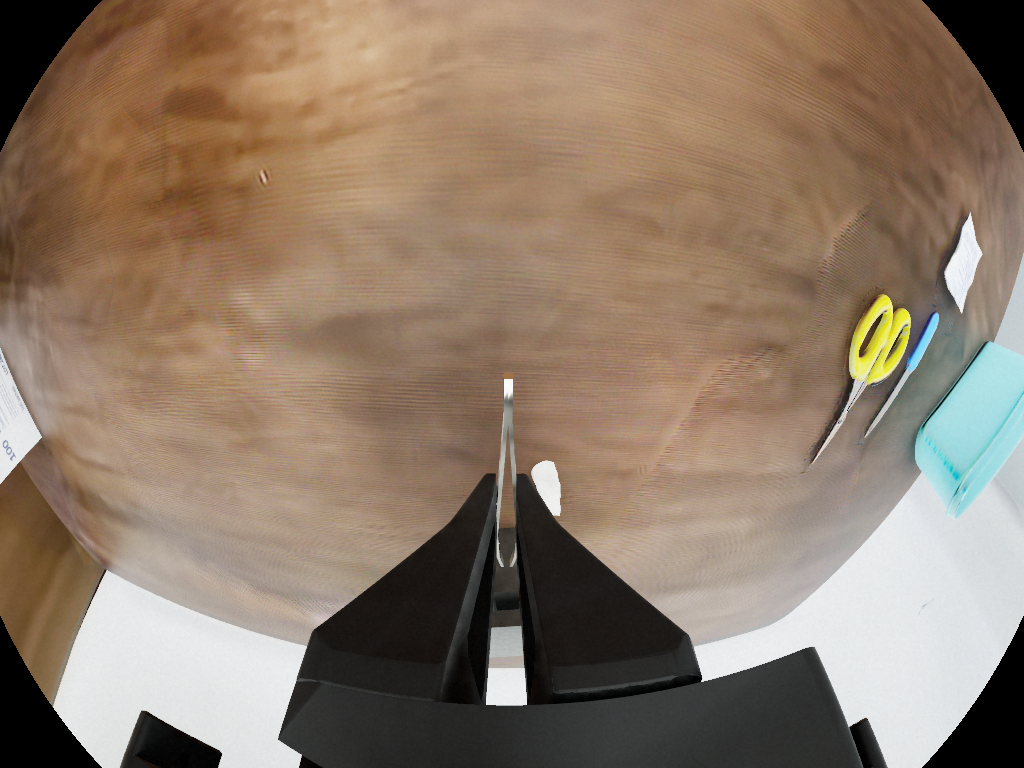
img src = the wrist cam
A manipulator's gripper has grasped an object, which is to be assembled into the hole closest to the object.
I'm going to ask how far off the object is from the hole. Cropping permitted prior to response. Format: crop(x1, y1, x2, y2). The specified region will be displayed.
crop(440, 490, 580, 630)
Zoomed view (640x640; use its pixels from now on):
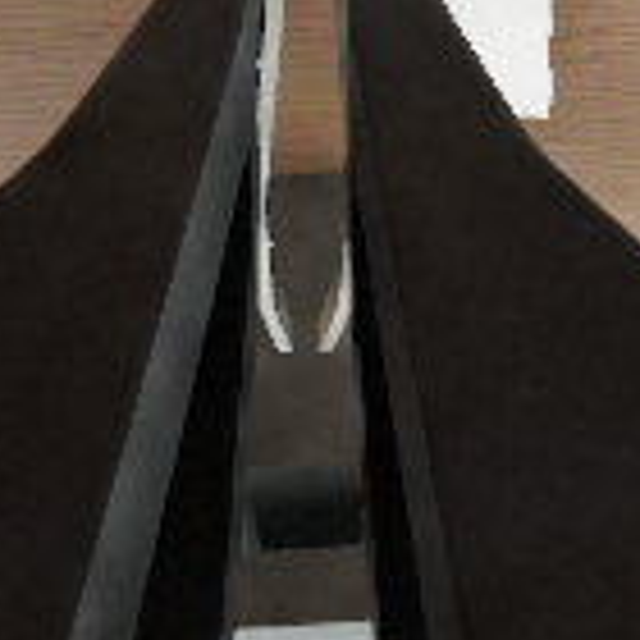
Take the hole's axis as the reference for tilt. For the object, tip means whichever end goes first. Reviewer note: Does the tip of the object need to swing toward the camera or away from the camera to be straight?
The tip needs to swing 2° toward the camera.
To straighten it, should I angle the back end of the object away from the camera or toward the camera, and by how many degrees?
Away from the camera, 2 degrees
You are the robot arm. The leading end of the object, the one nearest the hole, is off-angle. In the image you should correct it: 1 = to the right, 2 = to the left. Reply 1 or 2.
1
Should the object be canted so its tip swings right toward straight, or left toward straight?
Right
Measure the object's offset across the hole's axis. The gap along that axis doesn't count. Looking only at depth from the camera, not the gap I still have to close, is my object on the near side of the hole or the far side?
It's on the far side.
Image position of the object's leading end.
(305, 337)
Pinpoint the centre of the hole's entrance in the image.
(303, 506)
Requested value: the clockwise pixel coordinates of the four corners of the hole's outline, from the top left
(245, 468), (356, 461), (363, 544), (248, 552)
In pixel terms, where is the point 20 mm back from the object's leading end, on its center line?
(305, 205)
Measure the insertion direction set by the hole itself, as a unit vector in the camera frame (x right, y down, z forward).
[0.04, 0.84, 0.55]
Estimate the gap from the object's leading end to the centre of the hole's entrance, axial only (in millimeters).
29.9
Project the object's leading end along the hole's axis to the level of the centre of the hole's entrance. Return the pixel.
(322, 491)
